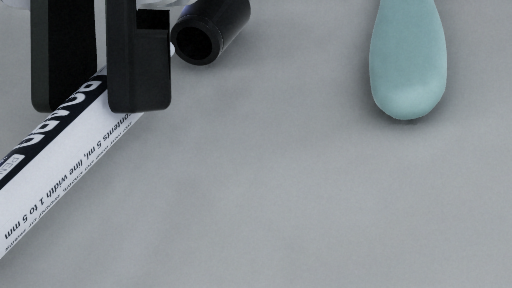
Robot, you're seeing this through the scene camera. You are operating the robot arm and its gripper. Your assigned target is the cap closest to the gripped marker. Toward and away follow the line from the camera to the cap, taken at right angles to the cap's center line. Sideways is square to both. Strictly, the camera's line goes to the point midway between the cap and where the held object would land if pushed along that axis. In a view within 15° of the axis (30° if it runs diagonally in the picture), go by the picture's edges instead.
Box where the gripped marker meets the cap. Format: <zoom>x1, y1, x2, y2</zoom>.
<zoom>120, 0, 230, 110</zoom>
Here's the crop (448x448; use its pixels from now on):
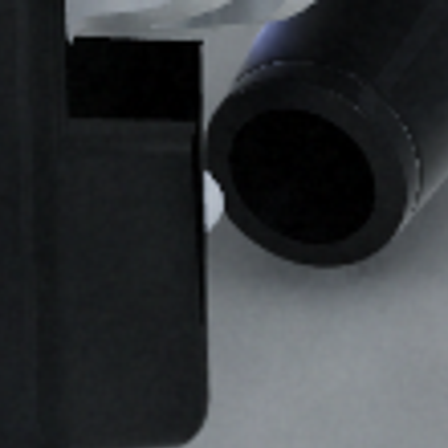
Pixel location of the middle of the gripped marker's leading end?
(195, 190)
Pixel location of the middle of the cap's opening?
(302, 176)
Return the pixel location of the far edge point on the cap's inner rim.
(265, 225)
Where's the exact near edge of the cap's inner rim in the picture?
(339, 126)
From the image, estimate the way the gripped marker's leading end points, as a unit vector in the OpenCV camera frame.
[0.40, -0.48, 0.78]
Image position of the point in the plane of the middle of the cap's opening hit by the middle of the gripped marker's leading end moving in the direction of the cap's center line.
(231, 141)
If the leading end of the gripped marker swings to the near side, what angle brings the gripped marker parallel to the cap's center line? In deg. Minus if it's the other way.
1
